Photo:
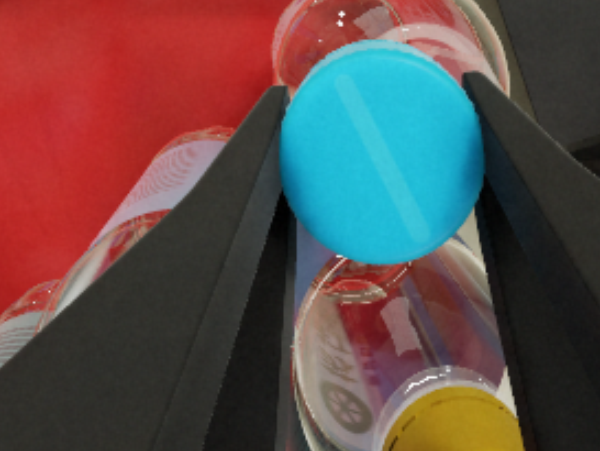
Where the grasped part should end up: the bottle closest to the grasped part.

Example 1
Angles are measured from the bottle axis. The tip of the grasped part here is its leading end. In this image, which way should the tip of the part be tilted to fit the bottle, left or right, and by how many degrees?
Left, 8 degrees
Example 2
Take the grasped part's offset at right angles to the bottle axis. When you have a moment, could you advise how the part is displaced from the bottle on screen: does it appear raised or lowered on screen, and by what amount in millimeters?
Lowered, 1.1 mm
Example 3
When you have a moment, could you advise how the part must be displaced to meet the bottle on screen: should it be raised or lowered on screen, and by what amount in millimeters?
Raised, 1.1 mm
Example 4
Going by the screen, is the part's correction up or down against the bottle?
The correction is up on the screen.
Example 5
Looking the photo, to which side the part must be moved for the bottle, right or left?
Right
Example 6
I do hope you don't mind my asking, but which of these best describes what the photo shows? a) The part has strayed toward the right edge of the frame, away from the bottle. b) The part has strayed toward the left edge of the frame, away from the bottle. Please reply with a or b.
b
